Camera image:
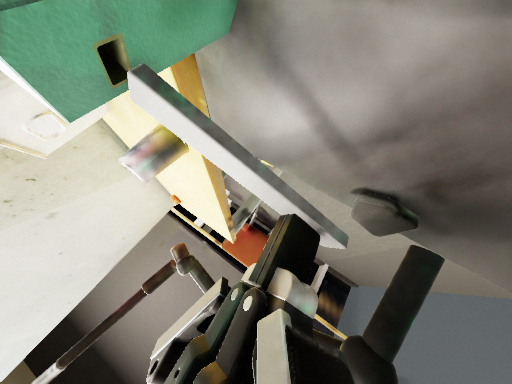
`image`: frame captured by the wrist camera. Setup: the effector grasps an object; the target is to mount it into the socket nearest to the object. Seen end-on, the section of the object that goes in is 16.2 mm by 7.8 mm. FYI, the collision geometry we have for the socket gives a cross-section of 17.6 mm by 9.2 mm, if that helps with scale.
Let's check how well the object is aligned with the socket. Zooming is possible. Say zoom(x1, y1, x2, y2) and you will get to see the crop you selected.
zoom(50, 0, 300, 250)
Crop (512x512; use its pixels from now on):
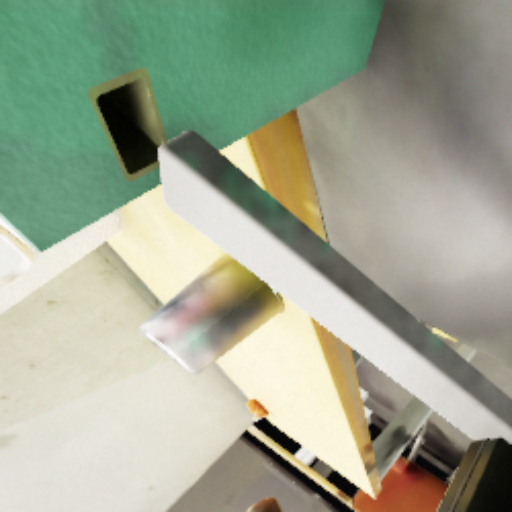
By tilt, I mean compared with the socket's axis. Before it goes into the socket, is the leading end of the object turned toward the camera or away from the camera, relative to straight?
toward
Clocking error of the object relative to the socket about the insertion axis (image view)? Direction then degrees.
CW 5.7 deg
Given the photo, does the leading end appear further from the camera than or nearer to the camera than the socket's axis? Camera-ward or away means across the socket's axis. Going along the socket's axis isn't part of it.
nearer
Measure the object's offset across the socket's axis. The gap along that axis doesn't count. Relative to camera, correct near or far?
Far
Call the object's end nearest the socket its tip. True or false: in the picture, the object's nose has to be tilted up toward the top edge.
True
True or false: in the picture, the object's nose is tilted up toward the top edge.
False
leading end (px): (172, 166)
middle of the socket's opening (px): (136, 130)
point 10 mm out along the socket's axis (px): (182, 174)
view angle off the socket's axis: 54.9°
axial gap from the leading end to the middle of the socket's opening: 8.8 mm
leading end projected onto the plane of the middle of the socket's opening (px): (129, 126)
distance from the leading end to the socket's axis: 1.6 mm
